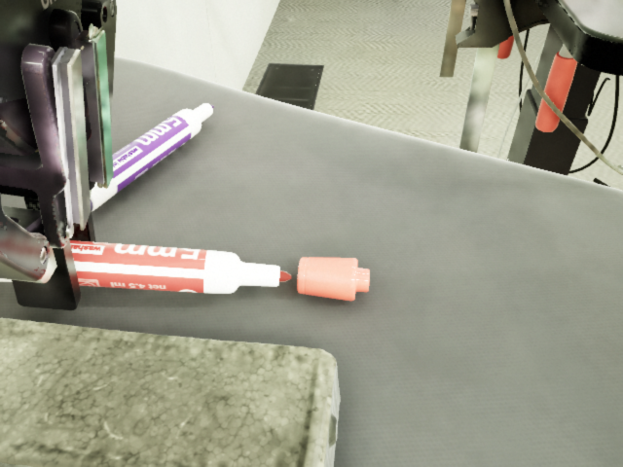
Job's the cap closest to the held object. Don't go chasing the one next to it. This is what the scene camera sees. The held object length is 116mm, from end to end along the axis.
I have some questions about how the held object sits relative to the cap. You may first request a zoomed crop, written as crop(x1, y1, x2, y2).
crop(200, 210, 310, 320)
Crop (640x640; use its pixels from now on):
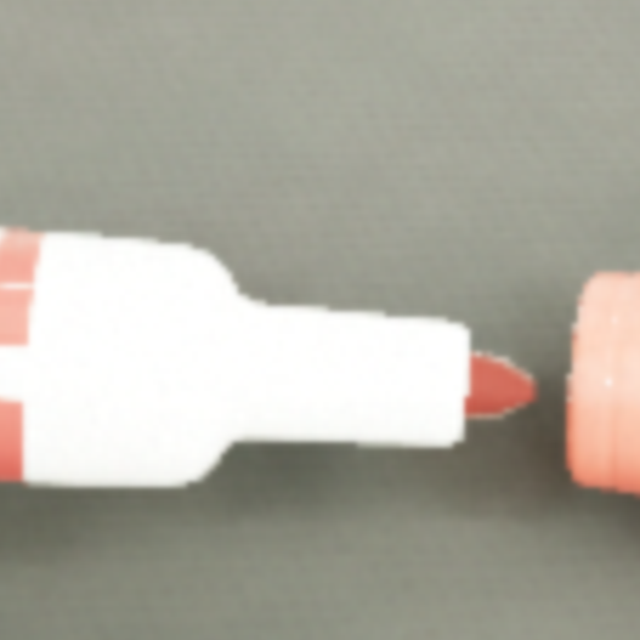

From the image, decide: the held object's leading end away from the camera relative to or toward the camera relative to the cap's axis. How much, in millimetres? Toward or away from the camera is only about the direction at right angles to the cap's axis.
Can't tell exactly from this view: probably between 10 mm toward and 6 mm away. I'd look again from closer, or from another side.

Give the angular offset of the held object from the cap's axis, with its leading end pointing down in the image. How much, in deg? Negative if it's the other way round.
-1

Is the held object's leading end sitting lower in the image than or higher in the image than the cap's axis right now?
lower

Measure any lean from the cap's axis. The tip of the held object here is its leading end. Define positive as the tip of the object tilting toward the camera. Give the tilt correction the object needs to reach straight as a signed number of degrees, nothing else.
12

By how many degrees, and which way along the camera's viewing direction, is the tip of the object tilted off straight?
12° away from the camera

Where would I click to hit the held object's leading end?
[533, 389]

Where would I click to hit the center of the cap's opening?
[582, 378]

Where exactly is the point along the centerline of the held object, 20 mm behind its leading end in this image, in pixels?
[252, 371]

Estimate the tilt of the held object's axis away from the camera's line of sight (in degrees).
85

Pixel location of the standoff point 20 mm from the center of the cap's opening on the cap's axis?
[315, 357]

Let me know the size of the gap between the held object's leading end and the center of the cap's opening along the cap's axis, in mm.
3

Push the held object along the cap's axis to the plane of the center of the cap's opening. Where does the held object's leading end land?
[570, 392]
